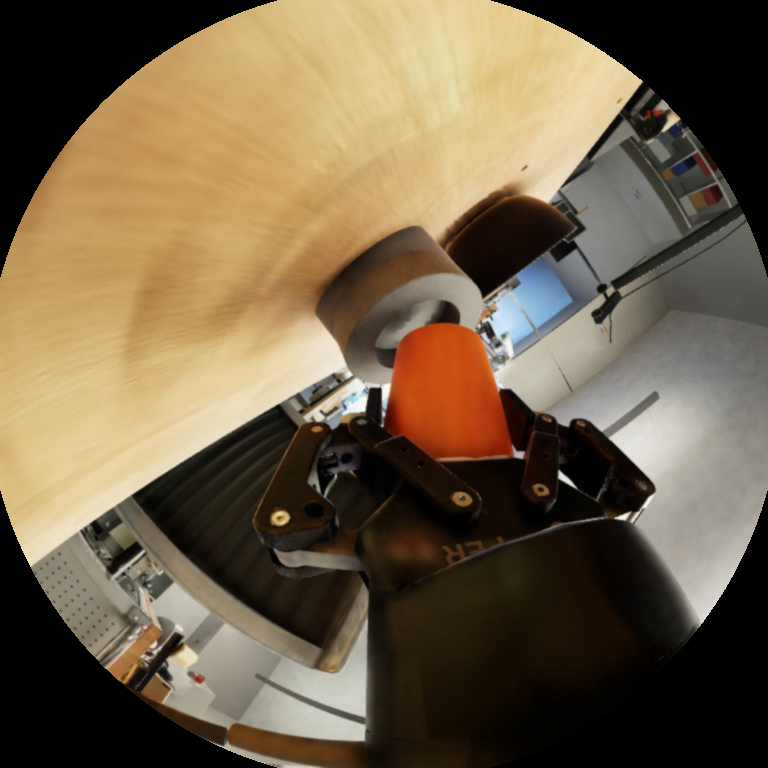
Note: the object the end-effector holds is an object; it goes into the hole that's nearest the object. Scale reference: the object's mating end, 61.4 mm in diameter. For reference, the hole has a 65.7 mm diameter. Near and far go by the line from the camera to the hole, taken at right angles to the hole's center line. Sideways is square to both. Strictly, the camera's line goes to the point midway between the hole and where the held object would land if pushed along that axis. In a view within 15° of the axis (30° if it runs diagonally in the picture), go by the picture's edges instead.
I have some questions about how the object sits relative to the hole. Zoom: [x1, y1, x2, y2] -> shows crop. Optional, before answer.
[330, 240, 610, 520]
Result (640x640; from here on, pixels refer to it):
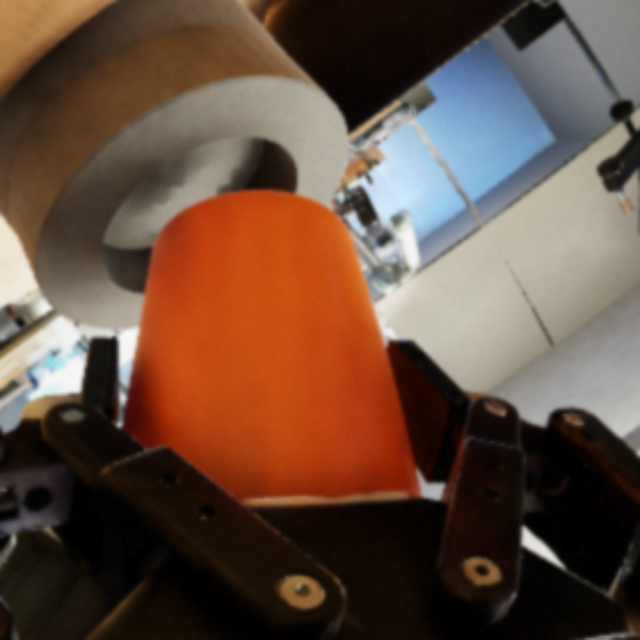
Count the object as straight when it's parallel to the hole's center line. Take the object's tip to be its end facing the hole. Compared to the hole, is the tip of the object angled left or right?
Right.
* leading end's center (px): (252, 243)
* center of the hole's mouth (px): (204, 223)
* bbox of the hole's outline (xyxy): [102, 137, 297, 294]
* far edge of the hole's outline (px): (234, 265)
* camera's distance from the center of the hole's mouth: 18.8 cm
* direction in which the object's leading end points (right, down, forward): [0.04, -0.91, 0.41]
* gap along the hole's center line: 14.4 mm
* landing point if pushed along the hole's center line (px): (228, 208)
